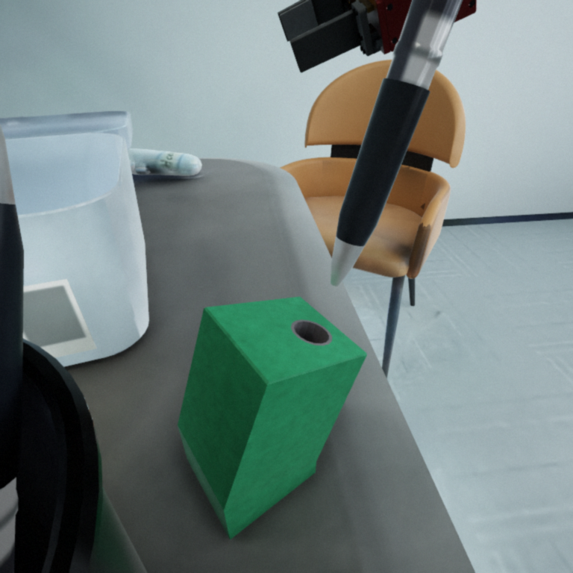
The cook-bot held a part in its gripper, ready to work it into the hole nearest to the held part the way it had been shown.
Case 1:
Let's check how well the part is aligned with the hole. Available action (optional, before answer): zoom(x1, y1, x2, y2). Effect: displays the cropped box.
zoom(200, 120, 460, 380)
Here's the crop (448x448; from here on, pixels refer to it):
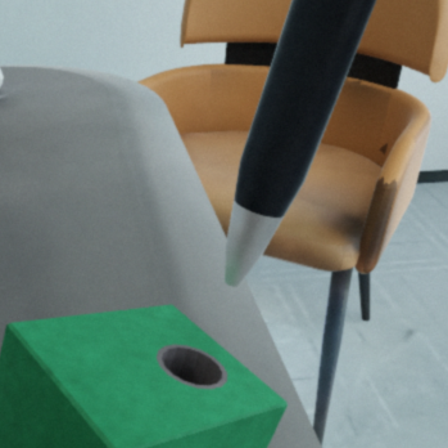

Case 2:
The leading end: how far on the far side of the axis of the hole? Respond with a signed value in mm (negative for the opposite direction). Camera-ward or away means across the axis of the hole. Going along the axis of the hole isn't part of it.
-3

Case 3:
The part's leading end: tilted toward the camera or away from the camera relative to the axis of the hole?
Away

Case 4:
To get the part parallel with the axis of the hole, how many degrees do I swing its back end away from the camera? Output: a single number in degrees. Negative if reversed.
+2

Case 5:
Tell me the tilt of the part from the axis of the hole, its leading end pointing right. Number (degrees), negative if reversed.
+1

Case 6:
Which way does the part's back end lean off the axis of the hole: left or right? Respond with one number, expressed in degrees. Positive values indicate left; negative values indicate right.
+1

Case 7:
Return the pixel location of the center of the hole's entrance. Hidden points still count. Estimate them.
(192, 365)

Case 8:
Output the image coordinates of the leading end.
(231, 283)

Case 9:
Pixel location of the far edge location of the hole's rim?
(197, 351)

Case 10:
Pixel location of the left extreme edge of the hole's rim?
(162, 353)

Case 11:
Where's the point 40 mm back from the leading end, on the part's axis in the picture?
(320, 34)

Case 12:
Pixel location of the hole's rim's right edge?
(222, 377)

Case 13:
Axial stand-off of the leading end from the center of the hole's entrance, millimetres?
19 mm

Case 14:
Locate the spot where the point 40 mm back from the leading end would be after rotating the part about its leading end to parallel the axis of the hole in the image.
(327, 36)

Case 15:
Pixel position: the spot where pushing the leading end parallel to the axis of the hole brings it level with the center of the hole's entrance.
(195, 376)
